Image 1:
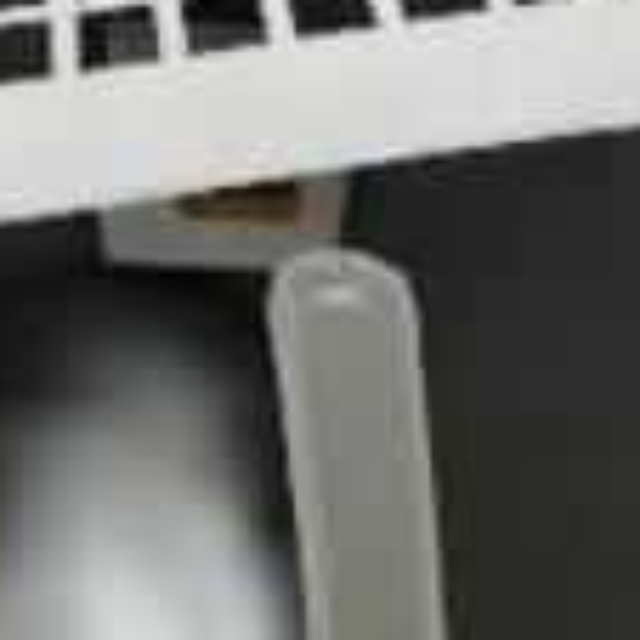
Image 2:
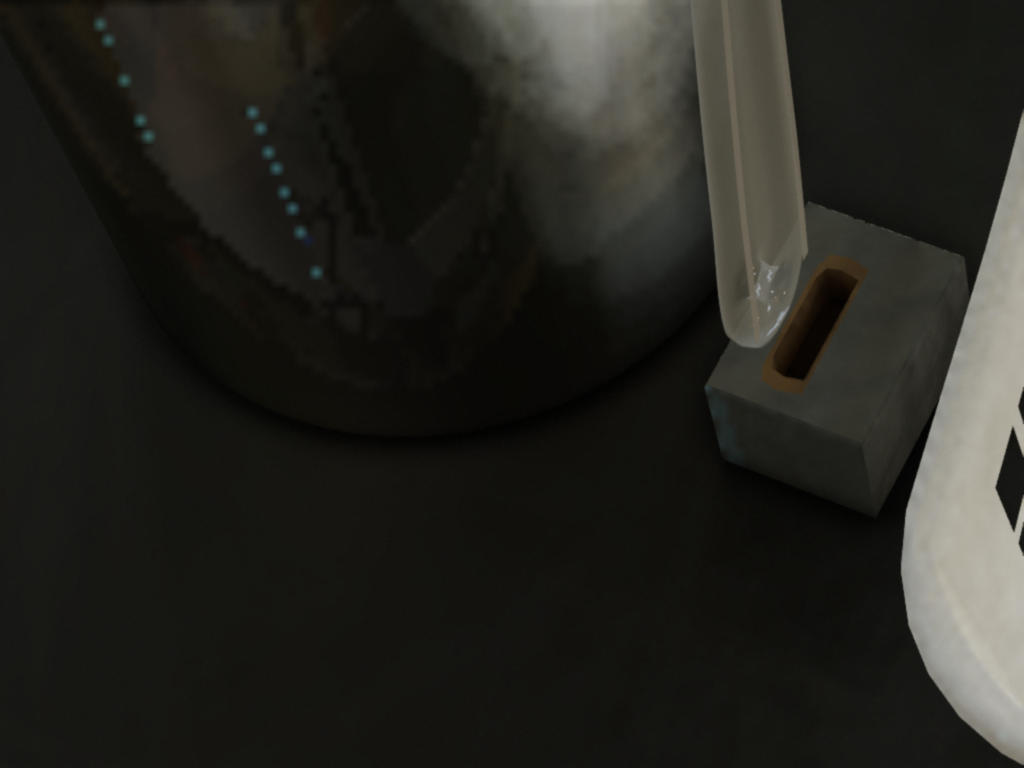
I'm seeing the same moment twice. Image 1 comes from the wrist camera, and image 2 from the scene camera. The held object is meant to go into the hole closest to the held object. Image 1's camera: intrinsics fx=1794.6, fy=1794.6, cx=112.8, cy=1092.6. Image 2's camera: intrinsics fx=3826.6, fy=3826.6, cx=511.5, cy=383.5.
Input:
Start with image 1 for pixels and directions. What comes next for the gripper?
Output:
Swing the held object's back end 4.4° right and 3.0° away from the camera, pivoting on its leading end. Shift the held object 13 mm left and 5 mm towards the camera. Then guide it straight in.
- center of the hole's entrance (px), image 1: (239, 201)
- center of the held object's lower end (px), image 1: (334, 261)
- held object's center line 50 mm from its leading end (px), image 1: (353, 413)
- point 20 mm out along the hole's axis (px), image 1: (252, 255)
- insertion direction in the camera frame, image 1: [-0.07, -0.78, 0.62]
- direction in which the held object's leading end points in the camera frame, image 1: [0.02, -0.76, 0.64]
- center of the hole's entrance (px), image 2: (813, 323)
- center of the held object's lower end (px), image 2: (768, 323)
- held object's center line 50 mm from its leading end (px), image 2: (750, 144)
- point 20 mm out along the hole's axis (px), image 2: (801, 264)
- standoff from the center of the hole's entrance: 22 mm
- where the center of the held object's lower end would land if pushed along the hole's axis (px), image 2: (782, 387)
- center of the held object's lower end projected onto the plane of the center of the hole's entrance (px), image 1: (316, 201)
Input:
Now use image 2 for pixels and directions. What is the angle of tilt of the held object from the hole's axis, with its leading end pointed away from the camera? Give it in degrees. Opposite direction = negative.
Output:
-3.6
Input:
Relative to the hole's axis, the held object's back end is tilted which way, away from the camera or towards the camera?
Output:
away
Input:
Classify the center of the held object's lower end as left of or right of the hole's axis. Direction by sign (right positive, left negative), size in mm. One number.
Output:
-8
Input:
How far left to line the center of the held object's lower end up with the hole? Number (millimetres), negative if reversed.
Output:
-8
